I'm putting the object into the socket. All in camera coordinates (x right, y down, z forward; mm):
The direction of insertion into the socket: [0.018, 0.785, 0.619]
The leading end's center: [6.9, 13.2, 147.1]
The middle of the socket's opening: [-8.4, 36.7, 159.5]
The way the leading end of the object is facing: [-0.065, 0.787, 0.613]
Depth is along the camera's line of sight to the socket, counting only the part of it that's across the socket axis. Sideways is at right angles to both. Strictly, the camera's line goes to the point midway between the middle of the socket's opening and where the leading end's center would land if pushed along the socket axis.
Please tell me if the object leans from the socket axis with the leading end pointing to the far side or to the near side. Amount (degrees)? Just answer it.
0°
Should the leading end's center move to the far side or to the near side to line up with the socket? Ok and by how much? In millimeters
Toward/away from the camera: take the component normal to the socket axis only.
near side, 4.3 mm
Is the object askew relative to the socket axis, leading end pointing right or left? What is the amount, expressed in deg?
left, 5°
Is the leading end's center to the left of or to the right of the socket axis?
right
